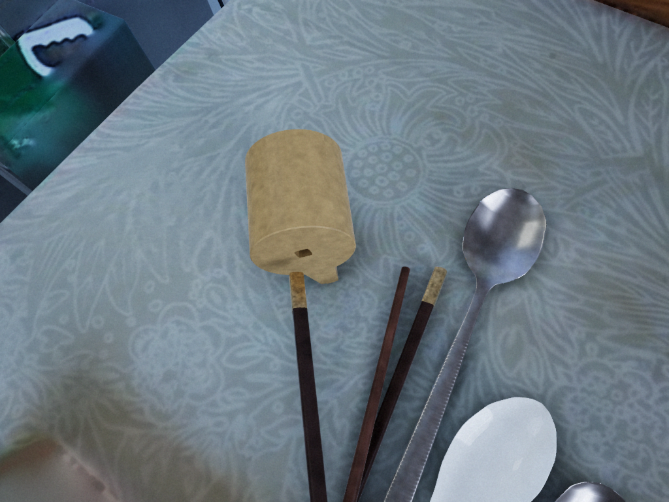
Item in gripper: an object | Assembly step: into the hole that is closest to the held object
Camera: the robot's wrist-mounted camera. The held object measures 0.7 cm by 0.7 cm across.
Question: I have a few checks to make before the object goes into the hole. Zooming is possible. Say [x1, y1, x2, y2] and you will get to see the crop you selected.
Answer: [220, 220, 340, 340]
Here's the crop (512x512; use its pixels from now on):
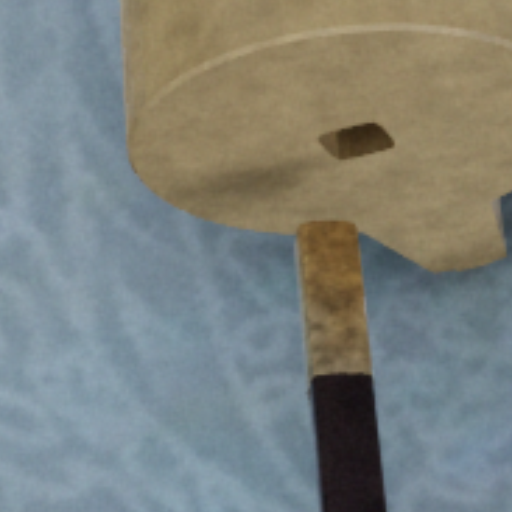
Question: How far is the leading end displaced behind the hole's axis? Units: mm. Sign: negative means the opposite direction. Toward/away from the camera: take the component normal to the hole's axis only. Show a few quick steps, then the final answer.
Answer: Leading end at (325, 234), hole at (356, 141)
Gap along the axis ≈ 9.9 mm
Pushed straight in, it lands at (317, 157)
Its miss has a component of 11.7 px away from the viewer
Scale that way ≈ 3.82 px/mm
Offset = 11.7 / 3.82 = 3.1 mm
Answer: 3.1
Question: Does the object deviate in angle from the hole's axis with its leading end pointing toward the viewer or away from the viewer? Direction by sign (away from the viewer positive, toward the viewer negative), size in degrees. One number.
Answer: 15
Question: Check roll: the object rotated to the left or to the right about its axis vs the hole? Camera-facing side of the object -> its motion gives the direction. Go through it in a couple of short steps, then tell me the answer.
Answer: Across its leading end, its midline runs from (294, 235) to (355, 233)
Matched to the hole, that would run from (296, 243) to (353, 225)
So it's rolled about 26° to the right
Answer: Right
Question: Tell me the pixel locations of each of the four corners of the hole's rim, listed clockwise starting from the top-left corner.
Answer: (313, 136), (376, 120), (399, 146), (337, 162)
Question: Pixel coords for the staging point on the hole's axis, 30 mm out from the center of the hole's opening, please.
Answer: (381, 385)
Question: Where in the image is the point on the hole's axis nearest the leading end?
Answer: (364, 219)
